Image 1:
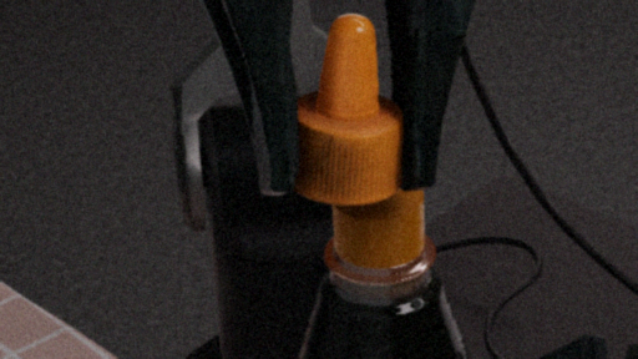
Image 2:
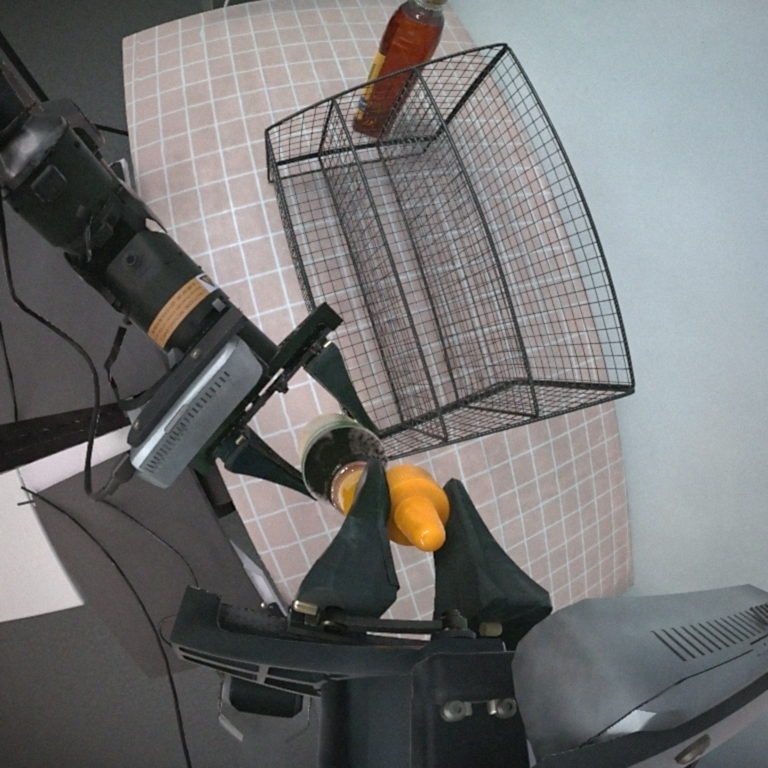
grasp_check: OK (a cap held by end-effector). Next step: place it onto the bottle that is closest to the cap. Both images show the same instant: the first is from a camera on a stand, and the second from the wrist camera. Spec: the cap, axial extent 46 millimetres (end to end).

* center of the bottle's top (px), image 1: (377, 195)
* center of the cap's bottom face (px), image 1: (342, 178)
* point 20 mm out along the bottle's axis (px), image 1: (376, 132)
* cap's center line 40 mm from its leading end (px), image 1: (352, 38)
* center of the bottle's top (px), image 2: (370, 503)
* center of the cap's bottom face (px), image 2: (404, 498)
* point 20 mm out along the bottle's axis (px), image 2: (380, 518)
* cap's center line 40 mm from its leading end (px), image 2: (426, 534)
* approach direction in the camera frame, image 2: [-0.25, -0.03, 0.97]
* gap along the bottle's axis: 12.4 mm
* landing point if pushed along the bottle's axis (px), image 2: (396, 490)
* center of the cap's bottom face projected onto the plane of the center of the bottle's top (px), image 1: (344, 217)
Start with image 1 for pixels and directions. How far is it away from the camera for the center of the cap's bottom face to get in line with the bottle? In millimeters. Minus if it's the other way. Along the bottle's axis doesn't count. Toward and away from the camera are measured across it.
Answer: 10.7
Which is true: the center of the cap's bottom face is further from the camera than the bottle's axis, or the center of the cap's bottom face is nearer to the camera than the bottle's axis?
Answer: nearer
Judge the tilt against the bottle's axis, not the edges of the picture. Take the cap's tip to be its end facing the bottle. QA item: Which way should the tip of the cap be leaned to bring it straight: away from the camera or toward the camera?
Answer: The tip should be leaned 4° away from the camera.
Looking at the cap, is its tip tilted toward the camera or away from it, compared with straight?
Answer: toward
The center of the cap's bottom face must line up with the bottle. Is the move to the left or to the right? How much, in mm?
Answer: right, 9.3 mm
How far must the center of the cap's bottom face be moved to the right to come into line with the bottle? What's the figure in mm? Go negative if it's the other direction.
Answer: 9.3
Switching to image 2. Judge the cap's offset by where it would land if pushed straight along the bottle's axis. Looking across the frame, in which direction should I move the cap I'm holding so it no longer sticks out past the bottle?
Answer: To the left.
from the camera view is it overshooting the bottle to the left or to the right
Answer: to the right
